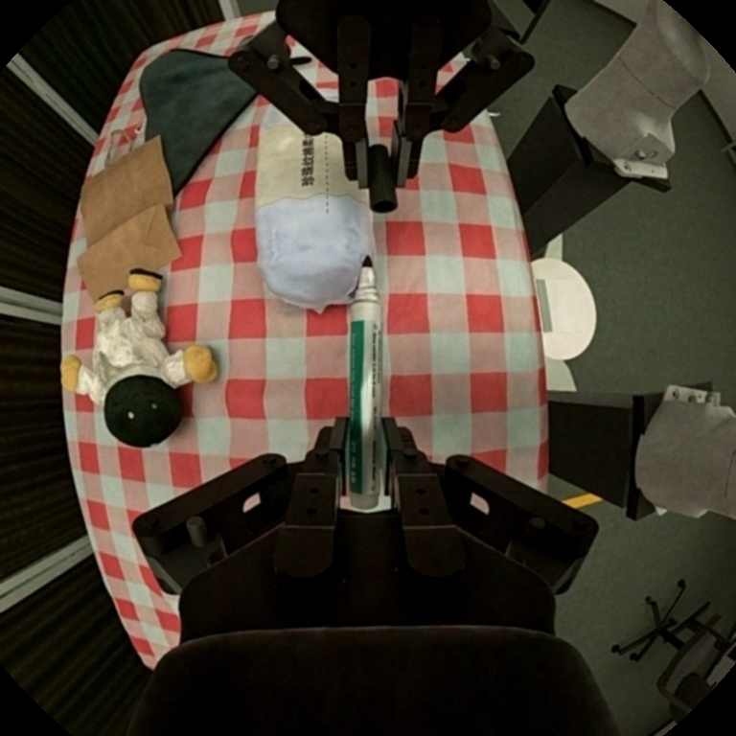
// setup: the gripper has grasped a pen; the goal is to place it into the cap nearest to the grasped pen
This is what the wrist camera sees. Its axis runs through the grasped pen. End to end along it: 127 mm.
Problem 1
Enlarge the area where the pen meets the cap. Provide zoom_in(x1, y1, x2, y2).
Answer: zoom_in(270, 140, 440, 310)
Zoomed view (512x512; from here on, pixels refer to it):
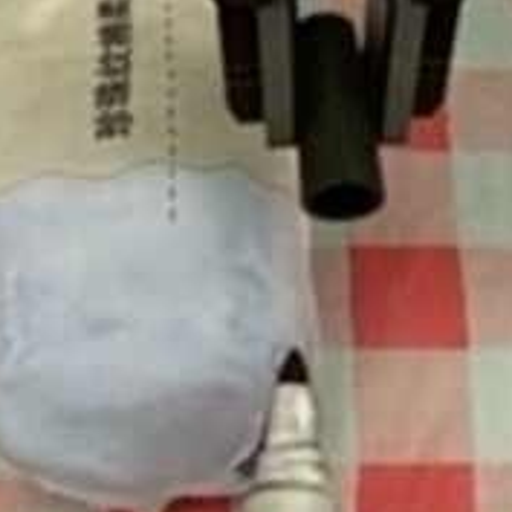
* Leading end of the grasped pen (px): [294, 349]
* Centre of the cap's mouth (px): [343, 202]
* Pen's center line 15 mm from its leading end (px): [293, 432]
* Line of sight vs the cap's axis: 60°
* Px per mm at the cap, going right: 5.3
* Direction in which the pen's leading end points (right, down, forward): [0.01, -1.00, 0.03]
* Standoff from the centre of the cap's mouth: 32.9 mm
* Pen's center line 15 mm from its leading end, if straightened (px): [301, 432]
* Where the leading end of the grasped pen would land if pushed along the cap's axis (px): [280, 186]
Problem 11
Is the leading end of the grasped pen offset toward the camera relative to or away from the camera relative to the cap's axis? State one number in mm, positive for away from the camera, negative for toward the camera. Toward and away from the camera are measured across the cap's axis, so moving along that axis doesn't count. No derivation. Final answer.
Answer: -8.0
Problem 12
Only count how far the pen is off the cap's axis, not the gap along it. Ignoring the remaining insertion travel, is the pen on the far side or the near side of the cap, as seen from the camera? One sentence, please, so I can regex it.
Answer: It is on the near side.
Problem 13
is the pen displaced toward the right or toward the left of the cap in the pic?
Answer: toward the left
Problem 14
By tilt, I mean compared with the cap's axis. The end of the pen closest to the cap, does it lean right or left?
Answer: It leans right.
